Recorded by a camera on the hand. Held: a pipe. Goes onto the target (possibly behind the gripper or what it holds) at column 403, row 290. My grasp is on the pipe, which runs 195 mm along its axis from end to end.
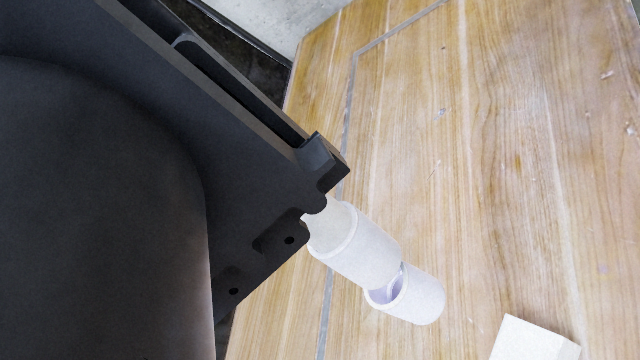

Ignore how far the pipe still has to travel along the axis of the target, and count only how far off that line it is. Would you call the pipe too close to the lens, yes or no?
Yes
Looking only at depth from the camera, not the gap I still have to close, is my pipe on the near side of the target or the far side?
It's on the near side.
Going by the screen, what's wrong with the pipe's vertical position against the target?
It's high
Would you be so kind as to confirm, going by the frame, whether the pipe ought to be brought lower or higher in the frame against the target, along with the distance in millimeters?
Lower, 8.6 mm
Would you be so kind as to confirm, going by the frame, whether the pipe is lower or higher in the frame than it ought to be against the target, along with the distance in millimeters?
Higher, 8.6 mm
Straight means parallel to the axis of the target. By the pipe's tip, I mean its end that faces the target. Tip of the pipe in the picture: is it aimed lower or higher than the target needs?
lower
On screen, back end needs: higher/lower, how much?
Lower, 7°
